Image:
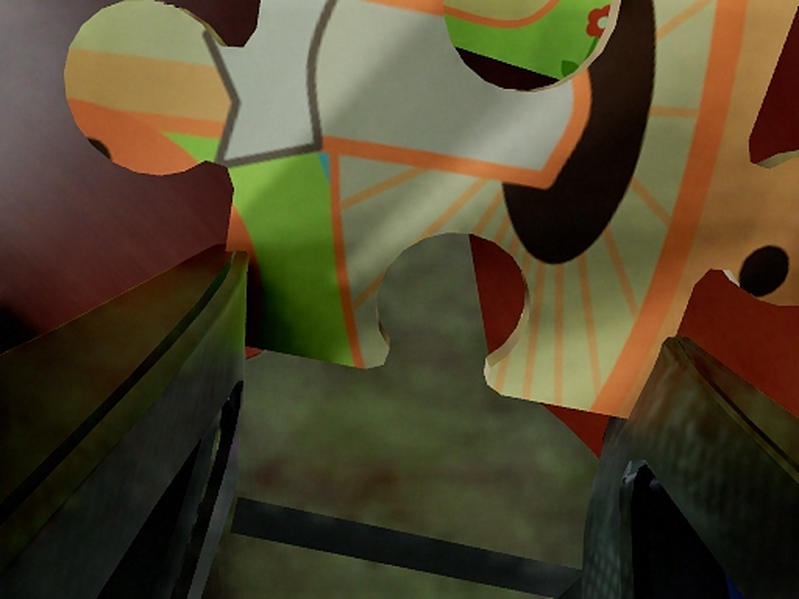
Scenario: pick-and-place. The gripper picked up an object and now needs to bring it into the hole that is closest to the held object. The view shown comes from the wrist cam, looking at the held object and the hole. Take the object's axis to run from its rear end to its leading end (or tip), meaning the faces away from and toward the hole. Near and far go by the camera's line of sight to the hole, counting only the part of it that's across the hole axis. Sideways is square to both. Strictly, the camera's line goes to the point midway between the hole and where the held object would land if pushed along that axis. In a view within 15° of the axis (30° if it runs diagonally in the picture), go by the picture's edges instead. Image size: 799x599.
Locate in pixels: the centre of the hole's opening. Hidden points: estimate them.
[420, 553]
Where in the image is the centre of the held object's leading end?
[433, 376]
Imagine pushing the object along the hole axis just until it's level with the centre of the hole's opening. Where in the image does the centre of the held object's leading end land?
[360, 507]
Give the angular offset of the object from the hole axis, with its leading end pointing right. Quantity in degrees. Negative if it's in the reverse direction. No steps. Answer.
14.7
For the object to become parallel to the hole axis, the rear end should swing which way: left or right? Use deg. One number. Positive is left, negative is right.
-14.7
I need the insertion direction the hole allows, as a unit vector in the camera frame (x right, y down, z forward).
[-0.31, 0.70, 0.64]
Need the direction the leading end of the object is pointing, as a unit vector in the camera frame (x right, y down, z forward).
[-0.21, 0.92, 0.32]
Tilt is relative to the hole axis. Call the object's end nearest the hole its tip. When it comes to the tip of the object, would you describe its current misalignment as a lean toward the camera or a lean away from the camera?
Toward
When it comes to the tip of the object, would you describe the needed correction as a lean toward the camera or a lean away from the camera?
Away
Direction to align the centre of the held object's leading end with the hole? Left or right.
right
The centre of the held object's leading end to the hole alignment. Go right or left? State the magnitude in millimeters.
right, 8 mm
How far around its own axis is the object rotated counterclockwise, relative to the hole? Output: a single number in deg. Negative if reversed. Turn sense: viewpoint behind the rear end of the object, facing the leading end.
-2.8
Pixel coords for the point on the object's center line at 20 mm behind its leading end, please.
[486, 166]
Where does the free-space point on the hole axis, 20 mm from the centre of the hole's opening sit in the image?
[490, 454]
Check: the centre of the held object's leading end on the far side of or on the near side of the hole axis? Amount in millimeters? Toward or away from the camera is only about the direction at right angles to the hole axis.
0 mm
